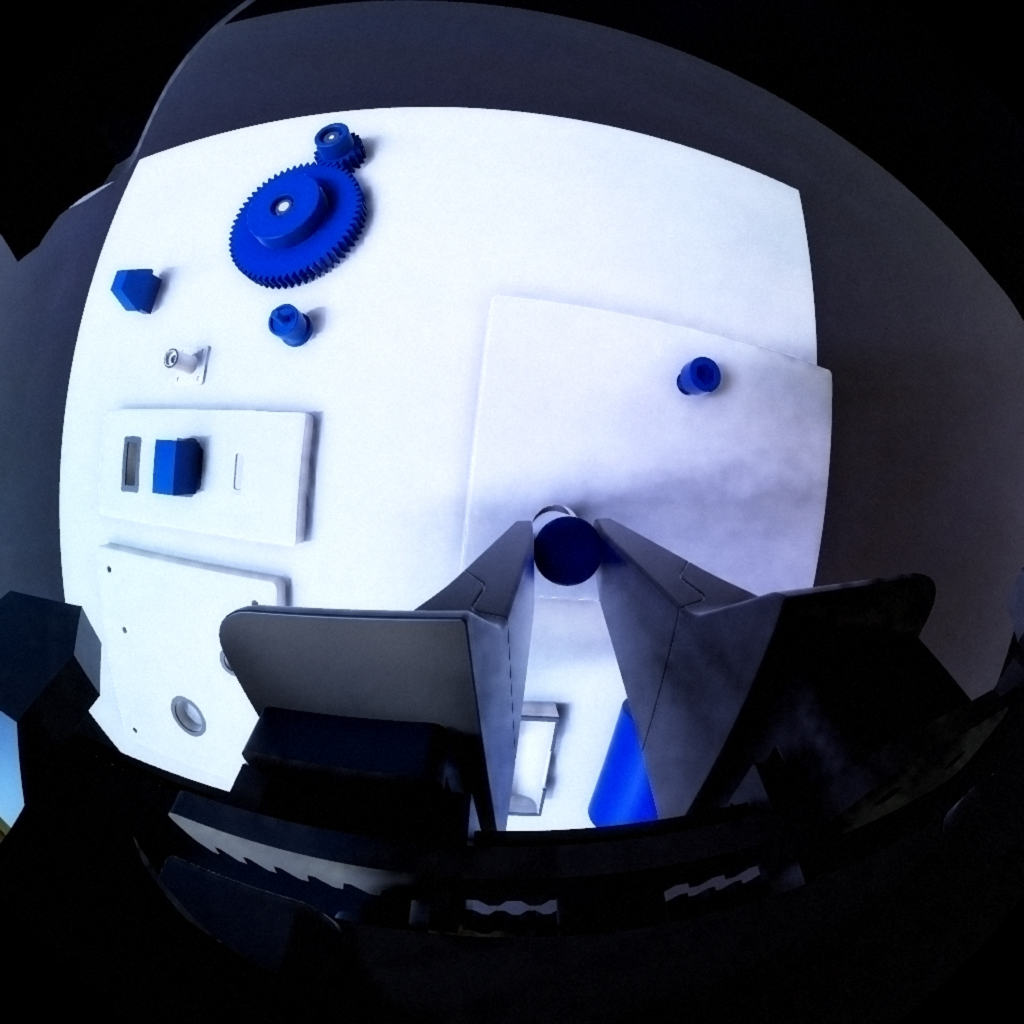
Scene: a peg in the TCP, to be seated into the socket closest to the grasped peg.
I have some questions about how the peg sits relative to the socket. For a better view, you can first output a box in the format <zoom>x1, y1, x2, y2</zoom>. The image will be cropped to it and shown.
<zoom>480, 480, 600, 600</zoom>
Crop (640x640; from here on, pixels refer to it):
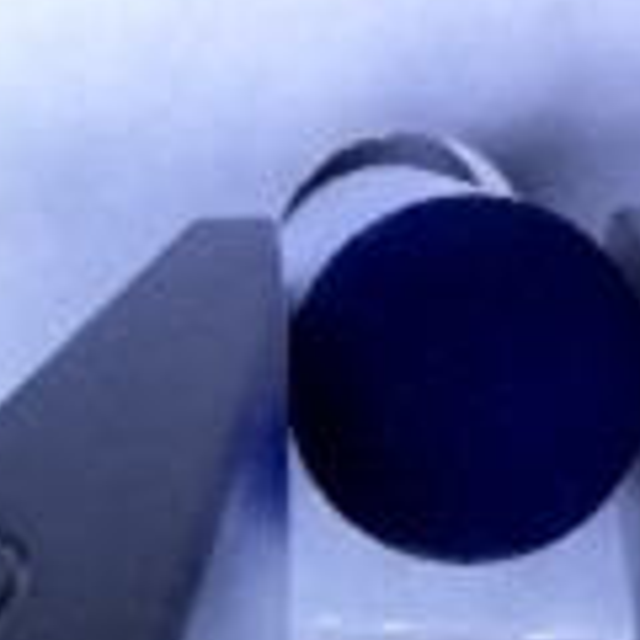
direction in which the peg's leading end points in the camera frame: [0.02, -0.03, 1.00]
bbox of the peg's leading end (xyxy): [264, 166, 515, 417]
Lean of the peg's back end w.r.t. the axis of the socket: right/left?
left
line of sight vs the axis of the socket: 11.2 degrees
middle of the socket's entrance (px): [405, 264]
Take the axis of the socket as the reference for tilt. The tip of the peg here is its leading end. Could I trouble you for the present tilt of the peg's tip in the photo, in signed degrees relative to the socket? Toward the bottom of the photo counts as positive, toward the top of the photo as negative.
+3.2°
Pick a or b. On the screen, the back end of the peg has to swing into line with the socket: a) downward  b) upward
a
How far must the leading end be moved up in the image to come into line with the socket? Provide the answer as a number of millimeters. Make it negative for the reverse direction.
1.3
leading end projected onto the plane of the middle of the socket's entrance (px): [381, 284]
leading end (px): [390, 292]
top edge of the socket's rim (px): [406, 132]
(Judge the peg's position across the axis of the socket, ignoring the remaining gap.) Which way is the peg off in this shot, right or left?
It's off to the left.
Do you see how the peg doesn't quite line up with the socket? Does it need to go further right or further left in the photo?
It needs to go further right.
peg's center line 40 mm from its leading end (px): [450, 360]
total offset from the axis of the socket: 2.0 mm
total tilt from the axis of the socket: 5.3 degrees
